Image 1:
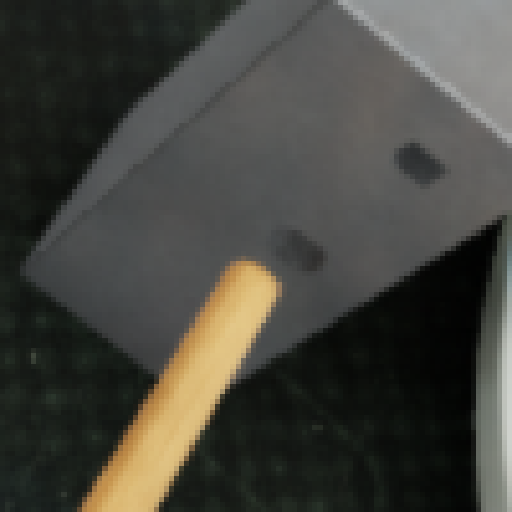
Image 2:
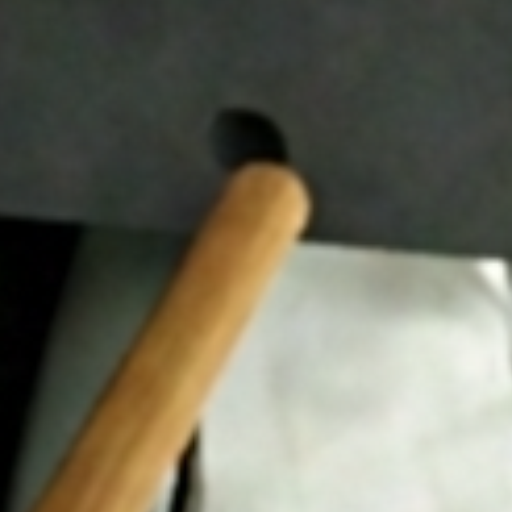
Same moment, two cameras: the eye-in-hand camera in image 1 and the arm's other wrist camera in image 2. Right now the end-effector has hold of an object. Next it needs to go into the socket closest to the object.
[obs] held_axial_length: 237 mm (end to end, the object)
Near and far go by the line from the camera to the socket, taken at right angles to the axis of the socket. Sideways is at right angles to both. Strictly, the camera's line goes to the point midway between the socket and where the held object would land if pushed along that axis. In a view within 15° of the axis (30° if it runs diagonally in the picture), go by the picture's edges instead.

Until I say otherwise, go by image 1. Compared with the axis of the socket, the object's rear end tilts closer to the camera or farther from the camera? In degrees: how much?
0°
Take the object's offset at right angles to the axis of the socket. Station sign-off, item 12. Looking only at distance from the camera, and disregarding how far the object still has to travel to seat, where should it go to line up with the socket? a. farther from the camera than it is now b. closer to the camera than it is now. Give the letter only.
a
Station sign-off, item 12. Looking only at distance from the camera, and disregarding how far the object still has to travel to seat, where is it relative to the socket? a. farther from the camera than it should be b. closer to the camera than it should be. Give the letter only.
b
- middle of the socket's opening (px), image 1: (296, 250)
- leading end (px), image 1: (257, 274)
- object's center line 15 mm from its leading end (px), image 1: (185, 396)
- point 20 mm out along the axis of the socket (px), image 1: (204, 403)
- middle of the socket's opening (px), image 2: (246, 144)
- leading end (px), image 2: (274, 187)
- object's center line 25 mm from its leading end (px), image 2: (128, 444)
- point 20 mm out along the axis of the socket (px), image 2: (136, 324)
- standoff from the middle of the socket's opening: 9.1 mm
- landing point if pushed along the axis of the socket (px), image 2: (320, 108)
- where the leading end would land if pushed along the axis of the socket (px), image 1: (298, 206)
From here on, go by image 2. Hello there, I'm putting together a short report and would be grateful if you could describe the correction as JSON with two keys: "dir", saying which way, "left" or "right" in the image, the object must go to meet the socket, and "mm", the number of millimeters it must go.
{"dir": "left", "mm": 3.2}
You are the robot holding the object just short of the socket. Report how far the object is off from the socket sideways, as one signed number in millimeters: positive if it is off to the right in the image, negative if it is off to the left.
+3.2 mm
